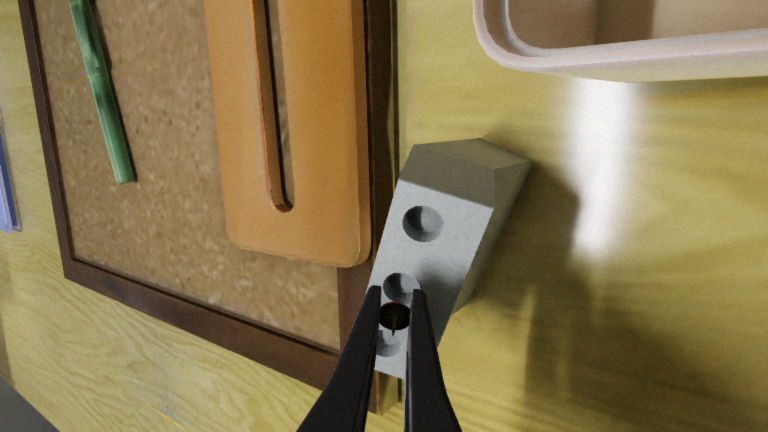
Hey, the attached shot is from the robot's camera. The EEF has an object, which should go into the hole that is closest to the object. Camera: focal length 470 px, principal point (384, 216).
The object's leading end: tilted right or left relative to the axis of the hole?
Left

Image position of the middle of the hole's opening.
(401, 288)

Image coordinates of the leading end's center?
(395, 311)

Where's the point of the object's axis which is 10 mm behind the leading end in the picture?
(393, 334)

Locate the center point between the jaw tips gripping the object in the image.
(396, 295)

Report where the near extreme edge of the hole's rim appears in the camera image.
(405, 273)

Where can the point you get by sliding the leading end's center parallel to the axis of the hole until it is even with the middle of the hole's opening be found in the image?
(401, 289)
